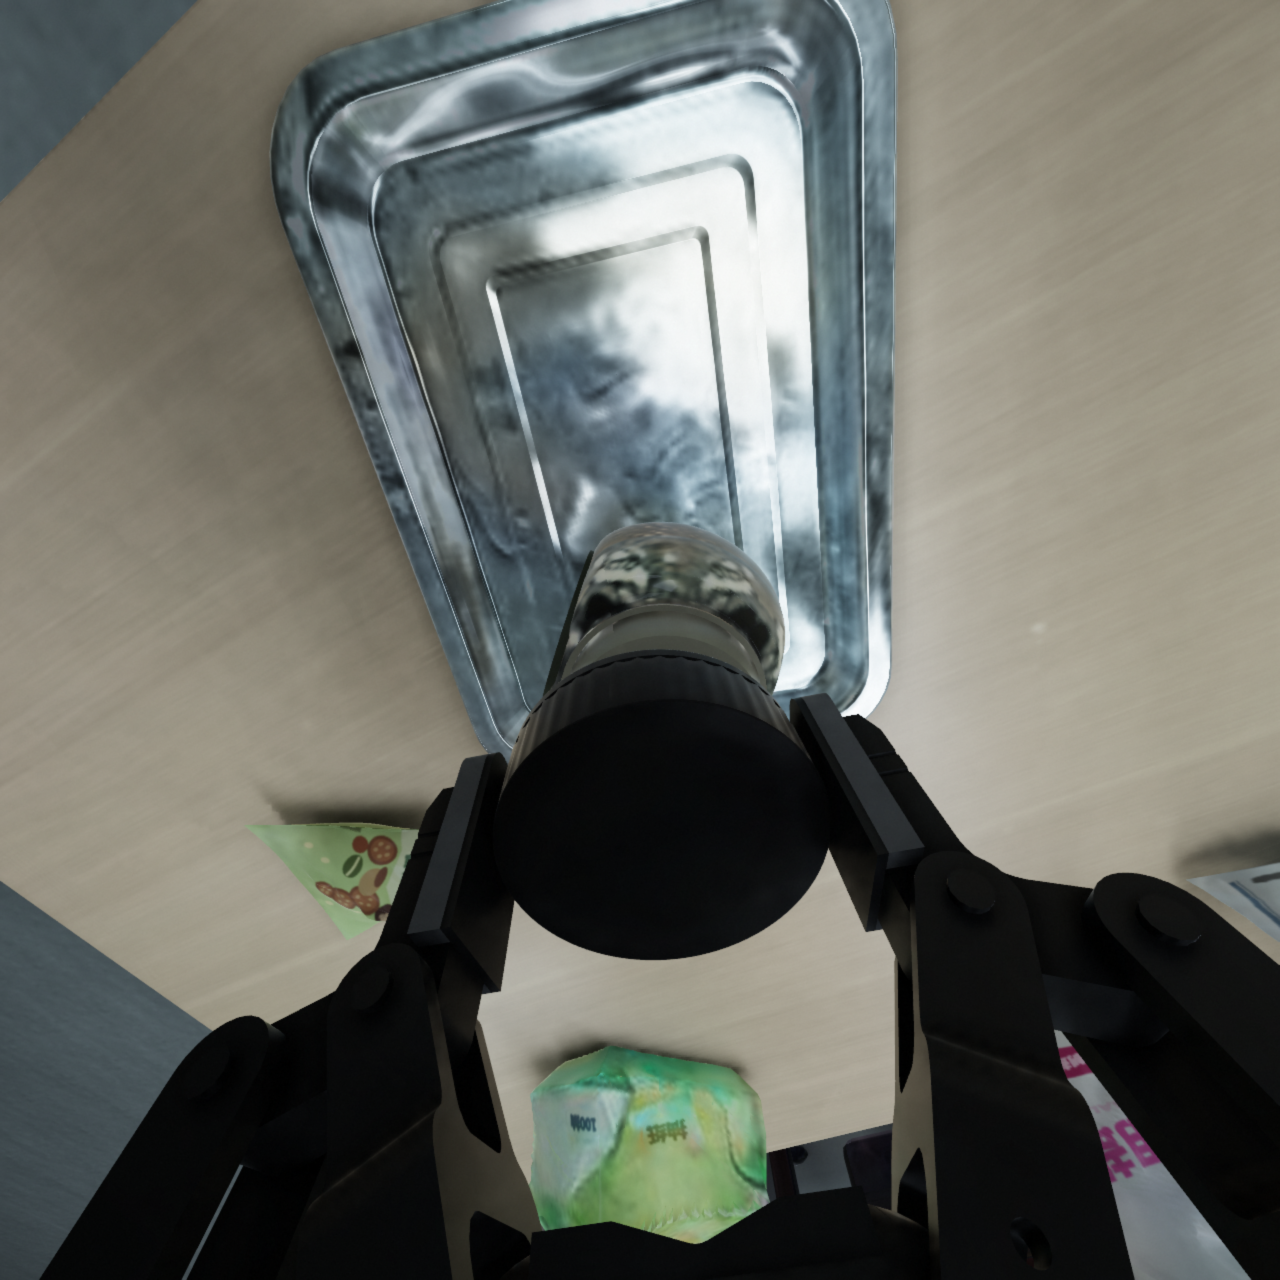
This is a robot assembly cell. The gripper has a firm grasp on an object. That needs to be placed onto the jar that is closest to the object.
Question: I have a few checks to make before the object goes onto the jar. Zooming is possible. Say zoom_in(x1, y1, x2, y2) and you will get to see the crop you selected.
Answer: zoom_in(480, 530, 870, 920)
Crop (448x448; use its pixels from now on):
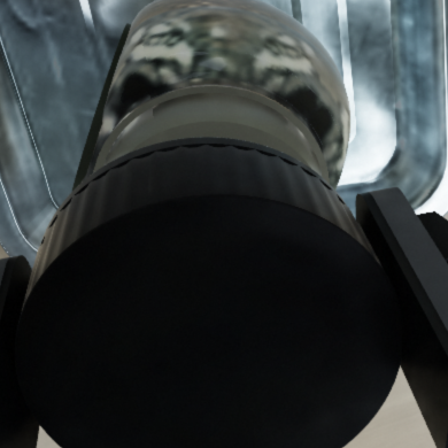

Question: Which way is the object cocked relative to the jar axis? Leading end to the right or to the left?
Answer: left

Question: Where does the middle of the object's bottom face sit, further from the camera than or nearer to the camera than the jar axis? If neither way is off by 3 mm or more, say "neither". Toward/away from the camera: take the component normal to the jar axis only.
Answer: nearer

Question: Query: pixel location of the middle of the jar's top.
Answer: (212, 227)

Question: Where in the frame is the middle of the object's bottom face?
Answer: (201, 286)

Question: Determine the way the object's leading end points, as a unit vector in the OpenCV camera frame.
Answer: [-0.04, -0.38, 0.92]

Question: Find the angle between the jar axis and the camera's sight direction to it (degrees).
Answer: 33

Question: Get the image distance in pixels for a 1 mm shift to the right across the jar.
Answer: 4.2

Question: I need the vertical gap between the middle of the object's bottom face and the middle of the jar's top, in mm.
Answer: 26.1

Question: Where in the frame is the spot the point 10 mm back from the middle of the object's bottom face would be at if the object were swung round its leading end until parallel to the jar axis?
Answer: (202, 323)

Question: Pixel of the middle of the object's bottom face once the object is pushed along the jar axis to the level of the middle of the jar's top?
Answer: (200, 214)
